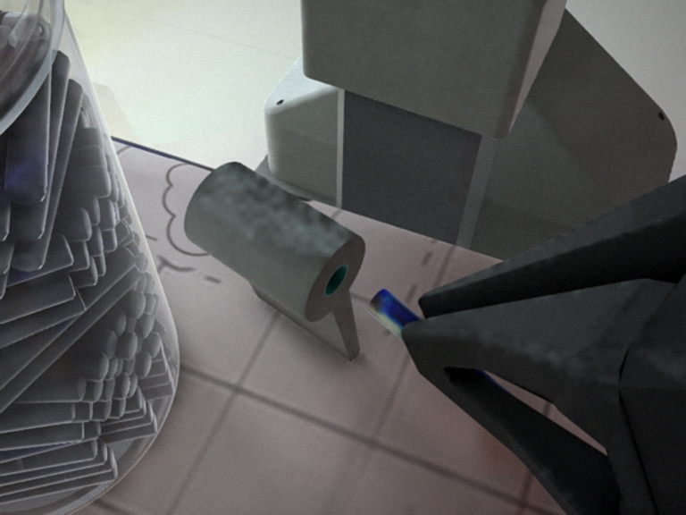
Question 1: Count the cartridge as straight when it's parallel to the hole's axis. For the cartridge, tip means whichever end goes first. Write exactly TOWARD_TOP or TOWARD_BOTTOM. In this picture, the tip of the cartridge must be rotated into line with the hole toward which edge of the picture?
TOWARD_BOTTOM
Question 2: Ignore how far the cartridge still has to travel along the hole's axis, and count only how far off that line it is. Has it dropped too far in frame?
No
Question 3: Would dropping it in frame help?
Yes
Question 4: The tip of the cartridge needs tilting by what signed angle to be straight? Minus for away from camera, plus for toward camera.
-5°
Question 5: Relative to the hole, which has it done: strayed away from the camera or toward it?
toward
